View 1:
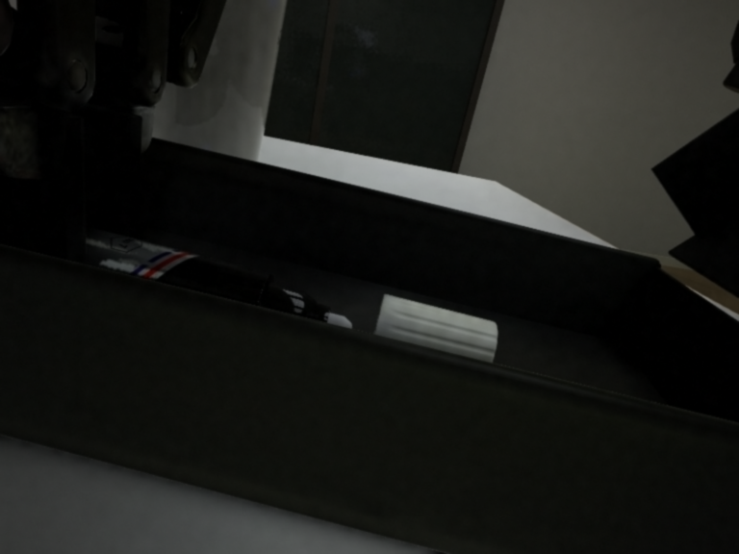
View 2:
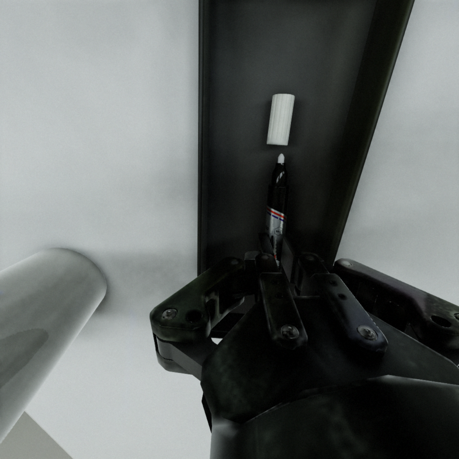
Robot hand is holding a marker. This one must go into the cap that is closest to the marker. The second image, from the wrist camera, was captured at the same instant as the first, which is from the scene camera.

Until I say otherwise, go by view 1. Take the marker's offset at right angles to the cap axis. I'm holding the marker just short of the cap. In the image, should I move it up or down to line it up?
up

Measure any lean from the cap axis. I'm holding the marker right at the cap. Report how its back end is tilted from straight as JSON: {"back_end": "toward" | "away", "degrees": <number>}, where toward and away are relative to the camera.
{"back_end": "toward", "degrees": 4.1}

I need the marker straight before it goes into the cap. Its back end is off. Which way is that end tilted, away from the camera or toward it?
Toward the camera.

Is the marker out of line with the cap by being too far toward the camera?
Yes
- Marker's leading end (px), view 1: x=352, y=327
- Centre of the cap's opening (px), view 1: x=376, y=320
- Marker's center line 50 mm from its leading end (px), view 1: x=142, y=274
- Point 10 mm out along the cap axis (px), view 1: x=336, y=311
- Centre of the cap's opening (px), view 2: x=276, y=144
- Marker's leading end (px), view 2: x=281, y=153
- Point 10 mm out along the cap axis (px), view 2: x=274, y=160
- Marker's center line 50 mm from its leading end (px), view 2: x=275, y=223
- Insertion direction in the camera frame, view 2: [0.06, -0.92, -0.40]
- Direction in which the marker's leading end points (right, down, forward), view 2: [0.00, -0.93, -0.36]
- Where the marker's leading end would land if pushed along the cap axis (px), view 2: x=282, y=145
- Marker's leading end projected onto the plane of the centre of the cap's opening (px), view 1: x=374, y=332

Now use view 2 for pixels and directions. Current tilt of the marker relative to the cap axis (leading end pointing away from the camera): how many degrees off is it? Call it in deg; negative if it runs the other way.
1.5

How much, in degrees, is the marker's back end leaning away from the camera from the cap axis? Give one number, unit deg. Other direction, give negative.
-1.5
